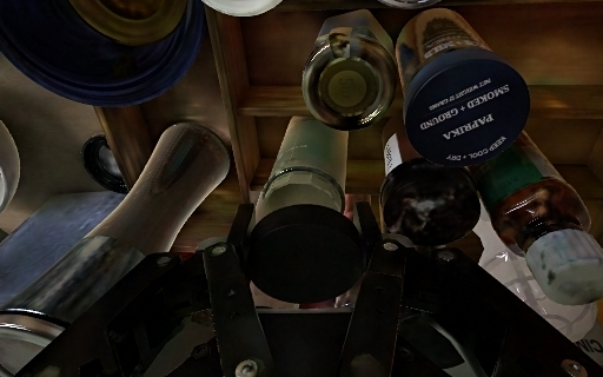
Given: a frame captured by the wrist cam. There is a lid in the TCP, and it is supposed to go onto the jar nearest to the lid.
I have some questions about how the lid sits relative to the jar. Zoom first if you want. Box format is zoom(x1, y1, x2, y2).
zoom(190, 70, 460, 340)
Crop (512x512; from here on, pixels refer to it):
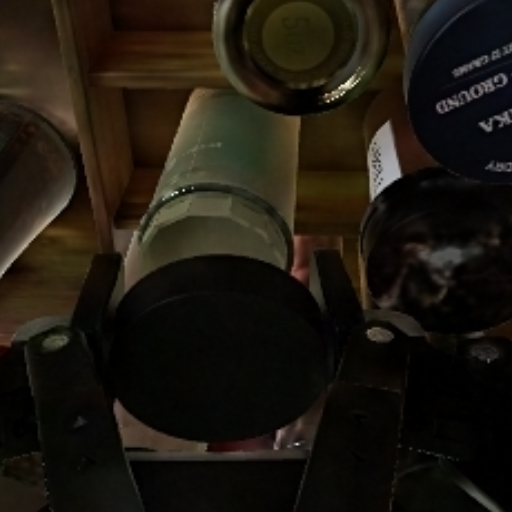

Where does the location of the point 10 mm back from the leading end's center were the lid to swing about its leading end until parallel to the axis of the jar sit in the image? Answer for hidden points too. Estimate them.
(212, 367)

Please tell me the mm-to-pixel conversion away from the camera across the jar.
2.6

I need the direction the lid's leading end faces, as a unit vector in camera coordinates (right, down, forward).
[-0.01, -0.59, 0.81]

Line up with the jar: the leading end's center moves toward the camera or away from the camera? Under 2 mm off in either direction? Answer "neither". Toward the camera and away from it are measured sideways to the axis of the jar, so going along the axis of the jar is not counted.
Away

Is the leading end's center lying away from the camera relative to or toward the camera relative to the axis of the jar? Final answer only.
Toward

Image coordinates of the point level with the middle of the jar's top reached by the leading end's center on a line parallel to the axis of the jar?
(235, 237)

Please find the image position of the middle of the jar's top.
(210, 272)

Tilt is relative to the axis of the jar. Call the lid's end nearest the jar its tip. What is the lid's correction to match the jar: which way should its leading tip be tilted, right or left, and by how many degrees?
Right, 8 degrees

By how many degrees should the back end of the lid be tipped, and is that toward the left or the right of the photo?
8°, toward the left.

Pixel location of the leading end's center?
(217, 336)

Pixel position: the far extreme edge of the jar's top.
(201, 325)
